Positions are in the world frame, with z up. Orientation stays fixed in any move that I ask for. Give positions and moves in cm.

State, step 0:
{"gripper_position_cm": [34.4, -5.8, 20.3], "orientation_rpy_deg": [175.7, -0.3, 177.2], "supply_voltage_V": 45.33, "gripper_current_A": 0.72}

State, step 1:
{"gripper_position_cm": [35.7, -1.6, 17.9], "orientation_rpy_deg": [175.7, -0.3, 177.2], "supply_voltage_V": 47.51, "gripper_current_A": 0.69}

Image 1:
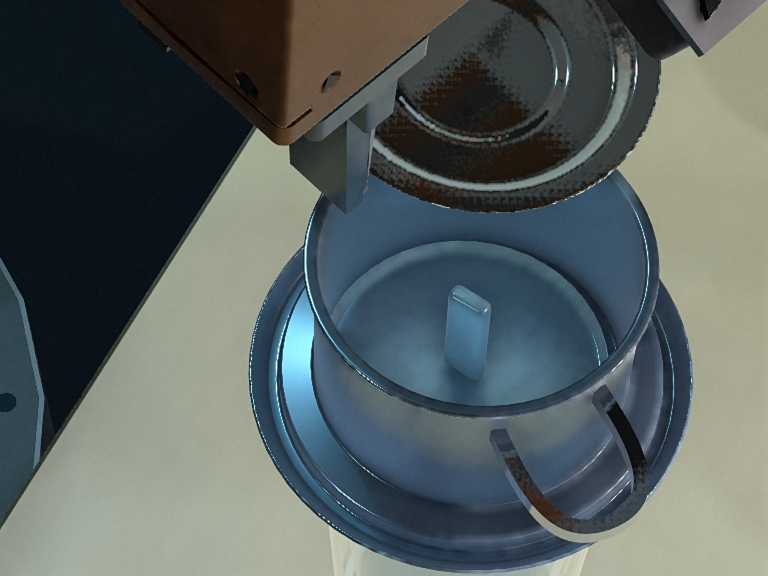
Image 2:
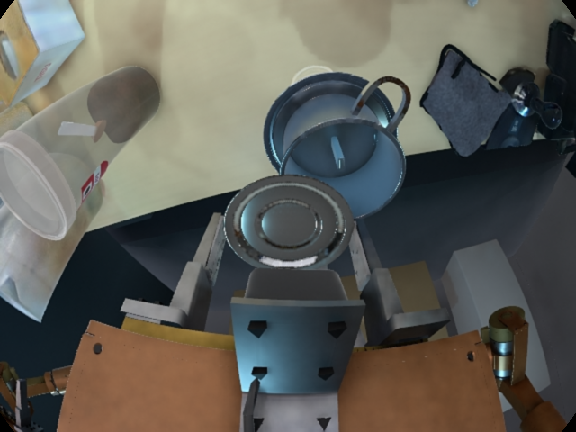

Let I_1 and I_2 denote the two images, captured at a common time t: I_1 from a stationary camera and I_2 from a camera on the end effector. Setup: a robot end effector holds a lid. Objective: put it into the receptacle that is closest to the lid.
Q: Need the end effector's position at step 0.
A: [34.4, -5.8, 20.3]
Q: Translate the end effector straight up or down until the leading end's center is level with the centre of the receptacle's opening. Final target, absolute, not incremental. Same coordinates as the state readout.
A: [35.7, -1.6, 17.2]
